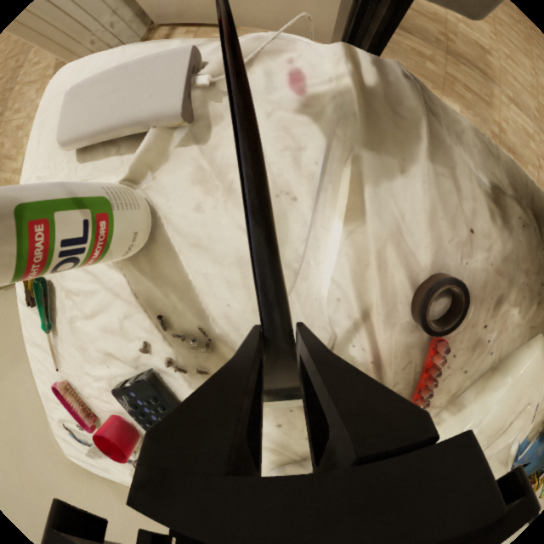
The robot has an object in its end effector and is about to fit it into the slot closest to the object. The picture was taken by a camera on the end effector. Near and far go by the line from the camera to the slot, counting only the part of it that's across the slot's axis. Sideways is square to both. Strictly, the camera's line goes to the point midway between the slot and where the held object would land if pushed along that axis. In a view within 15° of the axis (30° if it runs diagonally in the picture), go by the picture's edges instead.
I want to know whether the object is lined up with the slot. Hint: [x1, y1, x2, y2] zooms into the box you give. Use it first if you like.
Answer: [170, 260, 340, 430]
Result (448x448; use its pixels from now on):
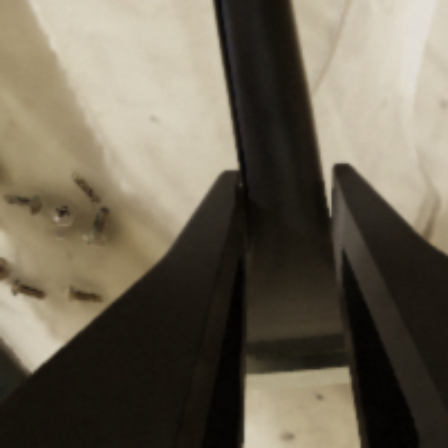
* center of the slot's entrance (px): (324, 346)
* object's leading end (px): (313, 349)
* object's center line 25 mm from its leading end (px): (308, 324)
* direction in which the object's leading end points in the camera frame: [0.11, 0.68, 0.72]
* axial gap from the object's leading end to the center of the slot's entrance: 0.002 m
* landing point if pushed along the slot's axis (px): (314, 350)
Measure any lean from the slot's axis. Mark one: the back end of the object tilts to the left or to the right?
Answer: right
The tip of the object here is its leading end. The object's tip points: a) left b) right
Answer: a
